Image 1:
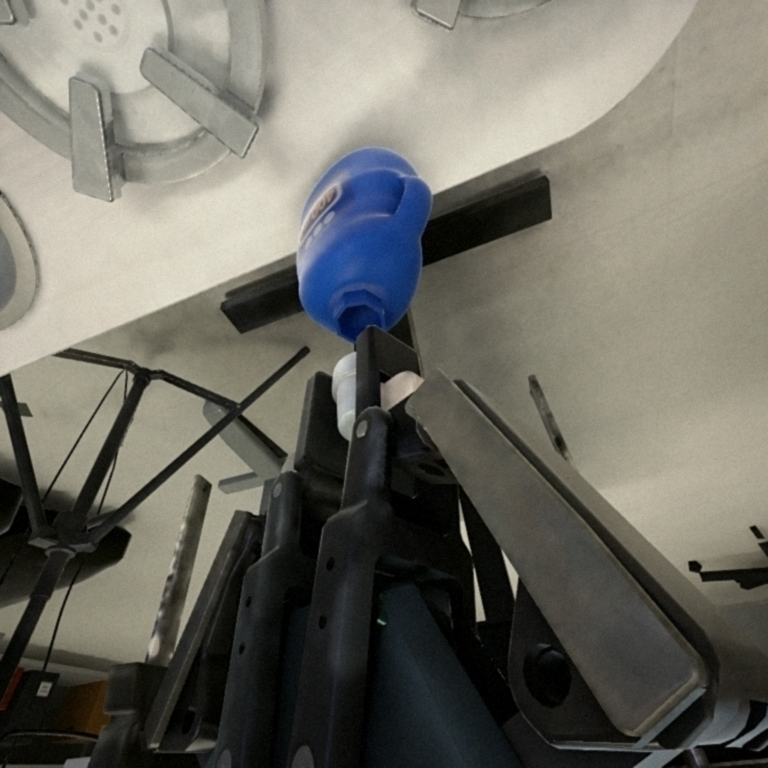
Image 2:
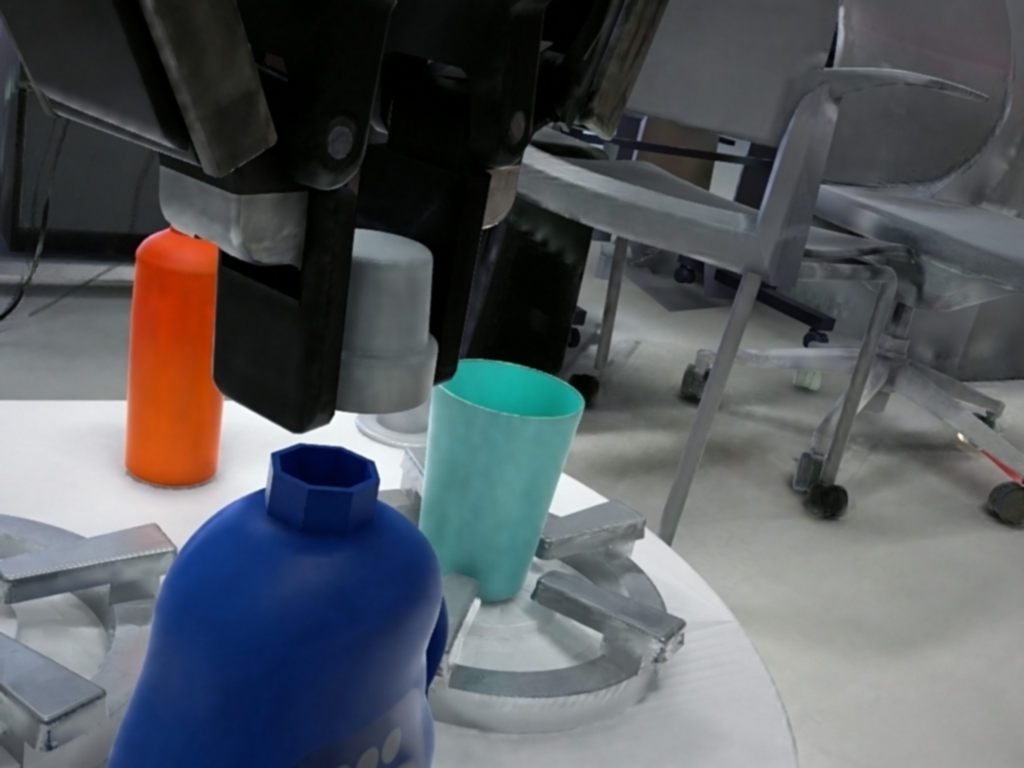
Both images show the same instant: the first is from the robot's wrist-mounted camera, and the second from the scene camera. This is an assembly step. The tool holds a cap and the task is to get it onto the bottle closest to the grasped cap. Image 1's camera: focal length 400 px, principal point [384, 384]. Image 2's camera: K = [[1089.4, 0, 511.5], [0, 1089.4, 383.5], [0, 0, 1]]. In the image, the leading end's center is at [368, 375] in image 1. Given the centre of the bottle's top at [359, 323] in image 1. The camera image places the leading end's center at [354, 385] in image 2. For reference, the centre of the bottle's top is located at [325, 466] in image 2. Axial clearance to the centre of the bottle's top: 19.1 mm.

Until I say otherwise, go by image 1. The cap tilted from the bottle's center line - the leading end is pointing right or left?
right

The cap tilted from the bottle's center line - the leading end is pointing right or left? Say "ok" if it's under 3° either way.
ok

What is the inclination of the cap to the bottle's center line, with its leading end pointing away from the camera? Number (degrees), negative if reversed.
-0.2

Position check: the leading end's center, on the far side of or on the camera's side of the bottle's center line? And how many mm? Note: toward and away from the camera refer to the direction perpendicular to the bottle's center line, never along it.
far side, 8.7 mm

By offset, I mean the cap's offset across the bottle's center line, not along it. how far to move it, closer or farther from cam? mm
closer, 8.7 mm

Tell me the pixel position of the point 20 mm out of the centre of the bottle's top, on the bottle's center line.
[360, 359]

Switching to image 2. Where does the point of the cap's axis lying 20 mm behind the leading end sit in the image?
[369, 265]

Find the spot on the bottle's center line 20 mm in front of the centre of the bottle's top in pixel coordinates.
[342, 359]

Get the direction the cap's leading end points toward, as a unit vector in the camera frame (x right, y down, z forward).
[-0.17, 0.93, 0.34]

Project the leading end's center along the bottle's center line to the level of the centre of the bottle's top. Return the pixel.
[337, 490]

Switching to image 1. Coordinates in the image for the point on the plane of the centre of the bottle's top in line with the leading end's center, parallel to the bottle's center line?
[367, 341]
